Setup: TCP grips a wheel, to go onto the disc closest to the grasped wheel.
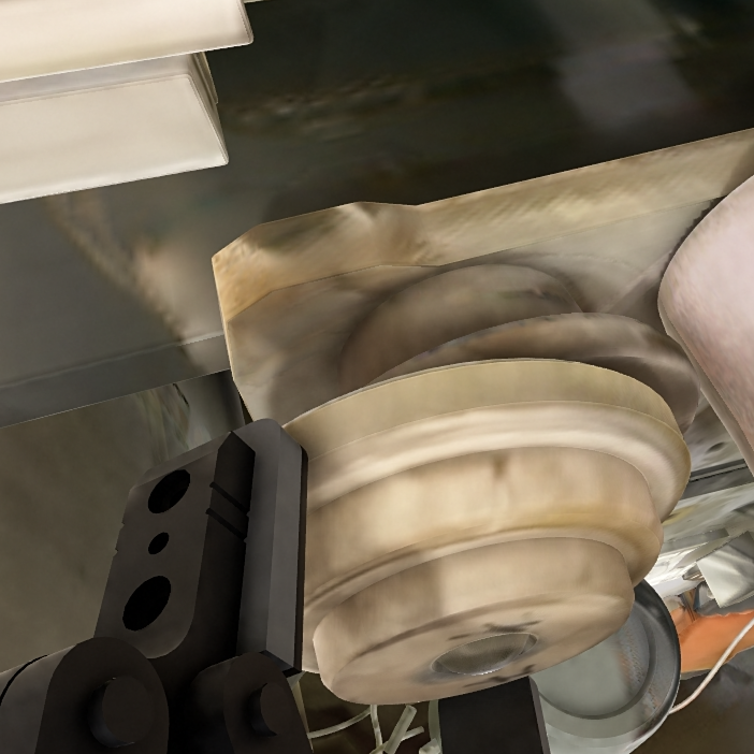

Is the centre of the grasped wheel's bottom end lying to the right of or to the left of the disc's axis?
left
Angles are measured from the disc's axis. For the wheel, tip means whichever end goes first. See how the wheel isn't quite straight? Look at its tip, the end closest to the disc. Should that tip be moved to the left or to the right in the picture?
Left
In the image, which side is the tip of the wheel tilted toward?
Right
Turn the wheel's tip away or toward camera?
toward
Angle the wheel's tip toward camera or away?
toward
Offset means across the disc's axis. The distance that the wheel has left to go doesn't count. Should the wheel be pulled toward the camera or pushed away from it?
pushed
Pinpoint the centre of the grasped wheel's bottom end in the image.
(445, 501)
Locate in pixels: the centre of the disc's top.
(504, 482)
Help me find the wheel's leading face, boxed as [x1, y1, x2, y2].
[197, 352, 670, 595]
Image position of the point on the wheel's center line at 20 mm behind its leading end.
(469, 593)
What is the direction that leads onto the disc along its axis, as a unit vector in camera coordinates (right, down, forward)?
[-0.31, -0.84, 0.45]
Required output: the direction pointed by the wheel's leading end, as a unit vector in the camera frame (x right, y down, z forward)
[-0.24, -0.82, 0.51]
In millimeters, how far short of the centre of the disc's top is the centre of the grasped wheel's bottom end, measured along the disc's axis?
5.1 mm
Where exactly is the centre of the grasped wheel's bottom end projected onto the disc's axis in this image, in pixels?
(511, 502)
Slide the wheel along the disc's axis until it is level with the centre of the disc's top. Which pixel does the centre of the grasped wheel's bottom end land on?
(438, 479)
